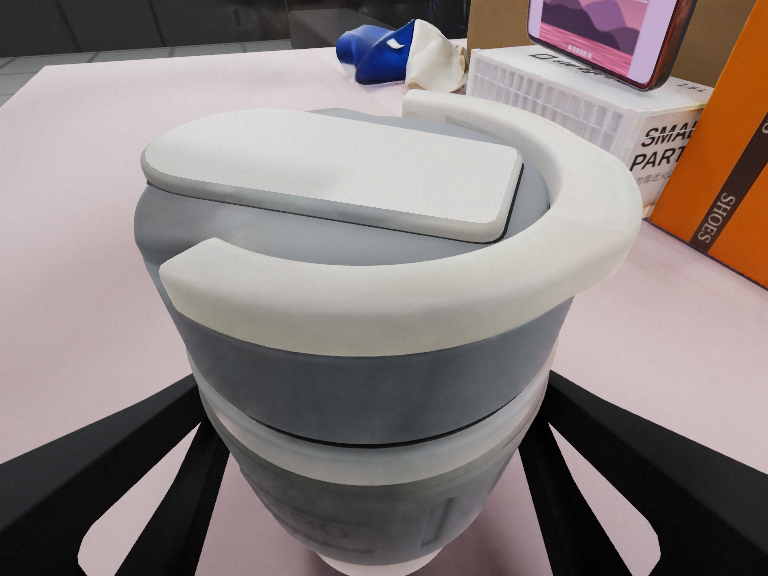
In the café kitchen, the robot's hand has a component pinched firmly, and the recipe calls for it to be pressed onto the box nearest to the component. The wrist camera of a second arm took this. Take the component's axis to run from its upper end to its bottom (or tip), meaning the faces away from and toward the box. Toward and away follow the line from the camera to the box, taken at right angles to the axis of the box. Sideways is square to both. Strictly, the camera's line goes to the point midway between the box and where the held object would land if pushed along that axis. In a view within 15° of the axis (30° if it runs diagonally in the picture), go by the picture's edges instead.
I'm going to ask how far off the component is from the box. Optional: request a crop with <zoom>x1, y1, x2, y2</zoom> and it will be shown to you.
<zoom>338, 0, 768, 430</zoom>
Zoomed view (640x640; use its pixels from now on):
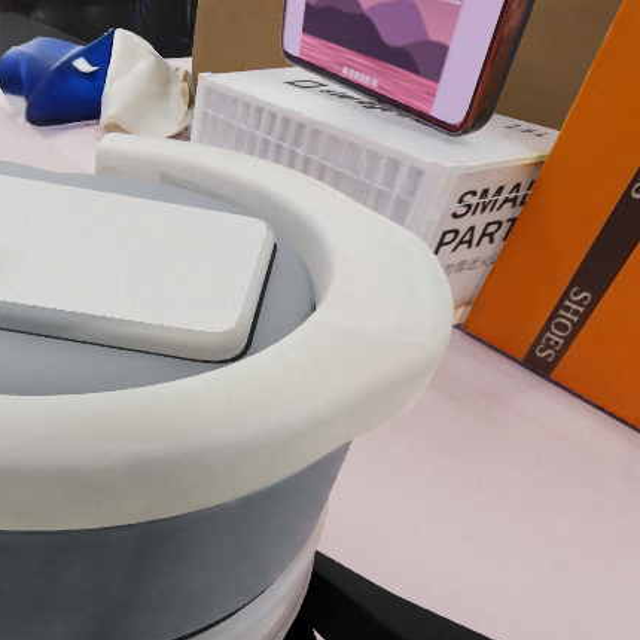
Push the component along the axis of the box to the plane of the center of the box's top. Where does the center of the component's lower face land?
(359, 106)
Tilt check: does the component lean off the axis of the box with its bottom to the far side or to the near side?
Far side
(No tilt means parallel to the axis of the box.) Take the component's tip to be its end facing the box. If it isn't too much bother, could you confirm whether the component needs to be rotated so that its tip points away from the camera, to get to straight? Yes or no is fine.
No
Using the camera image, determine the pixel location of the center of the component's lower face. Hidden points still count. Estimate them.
(363, 93)
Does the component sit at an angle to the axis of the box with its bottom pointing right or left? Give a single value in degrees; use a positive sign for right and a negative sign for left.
5
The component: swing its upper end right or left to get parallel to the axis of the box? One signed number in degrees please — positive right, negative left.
5
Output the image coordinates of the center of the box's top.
(365, 102)
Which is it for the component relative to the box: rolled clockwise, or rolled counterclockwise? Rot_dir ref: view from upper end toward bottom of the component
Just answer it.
Clockwise
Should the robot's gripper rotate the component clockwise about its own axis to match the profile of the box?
No
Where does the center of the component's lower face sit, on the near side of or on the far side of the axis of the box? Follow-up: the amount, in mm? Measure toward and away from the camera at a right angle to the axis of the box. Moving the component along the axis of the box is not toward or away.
Hard to tell from this view: somewhere between 20 mm to the near side and 4 mm to the near side. A closer look or another angle would help.
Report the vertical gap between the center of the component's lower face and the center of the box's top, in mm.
7
